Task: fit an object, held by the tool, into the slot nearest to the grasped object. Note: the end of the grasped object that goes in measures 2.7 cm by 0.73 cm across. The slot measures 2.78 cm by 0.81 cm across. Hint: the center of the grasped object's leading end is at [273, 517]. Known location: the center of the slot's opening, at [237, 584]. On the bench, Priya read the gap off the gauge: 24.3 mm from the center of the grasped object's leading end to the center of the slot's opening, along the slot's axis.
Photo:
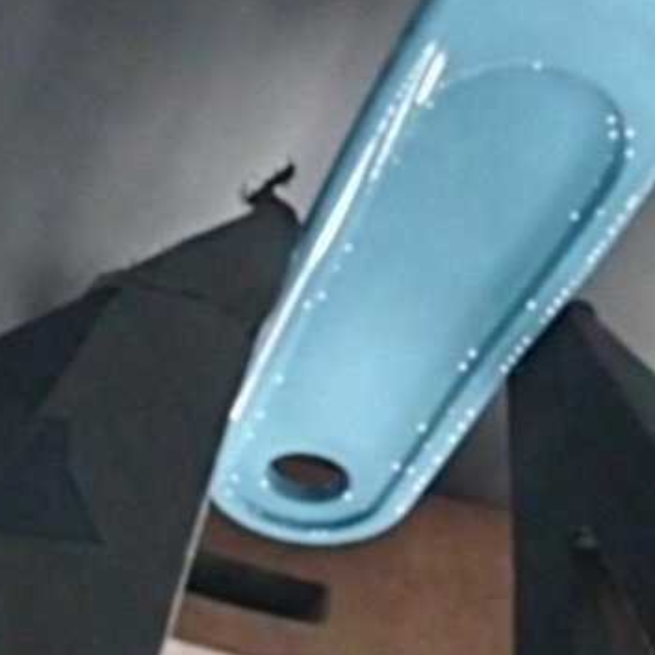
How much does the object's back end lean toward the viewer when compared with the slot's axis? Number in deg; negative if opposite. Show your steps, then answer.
If it were straight, the object would be seen about 32° from end-on
It's seen about 35° from end-on
Its back end leans 35 - 32 = 3° away from the viewer, so its leading end points toward the viewer
=> -3
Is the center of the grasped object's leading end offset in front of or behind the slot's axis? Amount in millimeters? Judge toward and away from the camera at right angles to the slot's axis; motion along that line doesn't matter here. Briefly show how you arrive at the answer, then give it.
Leading end at [273, 517], slot at [237, 584]
Gap along the axis ≈ 24.3 mm
Pushed straight in, it lands at [237, 585]
Its miss has a component of 0.8 px toward the viewer
Scale that way ≈ 5.33 px/mm
Offset = 0.8 / 5.33 = 0.2 mm
=> In front, 0.2 mm
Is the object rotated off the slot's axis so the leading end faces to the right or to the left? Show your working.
Leading end at [273, 517]
50 mm back along its center line: [433, 277]
If it were straight, that would be at [398, 276]
The difference has a component of 32.1 px to the right
At about 10.2 px/mm, that's 32.1 / 10.2 = 3.1 mm
Its back end leans asin(3.1 / 50) = 4° that way, so its leading end points to the left
=> Left
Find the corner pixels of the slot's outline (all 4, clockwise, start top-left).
[157, 537], [325, 584], [320, 626], [145, 579]
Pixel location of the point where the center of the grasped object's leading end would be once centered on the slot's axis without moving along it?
[273, 516]
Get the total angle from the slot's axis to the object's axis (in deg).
5°
